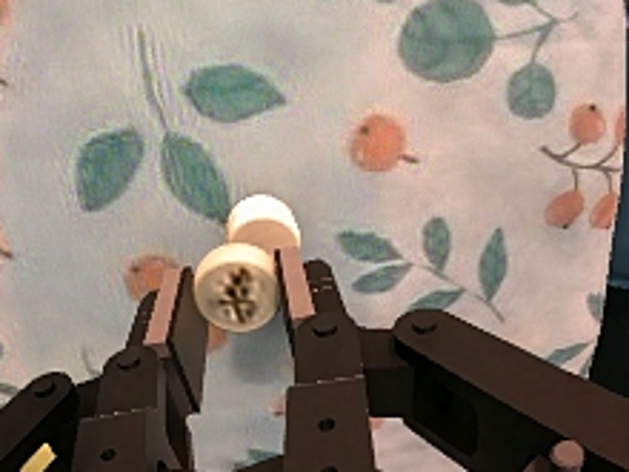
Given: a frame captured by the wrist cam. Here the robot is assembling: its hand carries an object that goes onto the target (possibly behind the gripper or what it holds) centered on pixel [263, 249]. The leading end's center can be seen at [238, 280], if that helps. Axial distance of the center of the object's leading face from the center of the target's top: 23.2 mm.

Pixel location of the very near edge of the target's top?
[263, 215]
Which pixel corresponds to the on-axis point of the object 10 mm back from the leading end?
[238, 298]
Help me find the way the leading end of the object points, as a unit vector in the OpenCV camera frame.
[-0.08, -0.29, 0.95]
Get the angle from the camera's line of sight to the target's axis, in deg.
27.4
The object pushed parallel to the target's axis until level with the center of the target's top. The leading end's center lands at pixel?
[239, 243]
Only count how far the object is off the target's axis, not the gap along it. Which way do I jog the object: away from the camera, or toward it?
away
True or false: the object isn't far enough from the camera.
True
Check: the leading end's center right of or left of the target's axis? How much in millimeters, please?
7.8 mm left
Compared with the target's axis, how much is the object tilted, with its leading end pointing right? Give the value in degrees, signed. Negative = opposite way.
0.3
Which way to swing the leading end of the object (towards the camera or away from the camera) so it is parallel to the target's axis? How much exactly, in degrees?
1.9 deg towards
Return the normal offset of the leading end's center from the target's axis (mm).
8.1
